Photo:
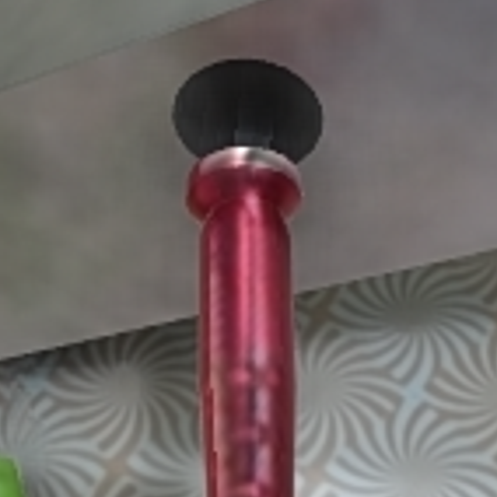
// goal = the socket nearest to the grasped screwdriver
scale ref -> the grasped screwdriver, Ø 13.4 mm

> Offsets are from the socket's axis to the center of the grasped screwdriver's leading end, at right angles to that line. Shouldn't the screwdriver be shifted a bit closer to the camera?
Yes
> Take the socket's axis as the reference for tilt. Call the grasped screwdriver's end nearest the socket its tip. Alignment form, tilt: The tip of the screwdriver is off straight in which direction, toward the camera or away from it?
The tip is off straight by 6° toward the camera.
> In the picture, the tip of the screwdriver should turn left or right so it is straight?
right
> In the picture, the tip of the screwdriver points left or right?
left
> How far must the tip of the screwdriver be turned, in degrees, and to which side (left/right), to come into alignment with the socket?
6 degrees, right
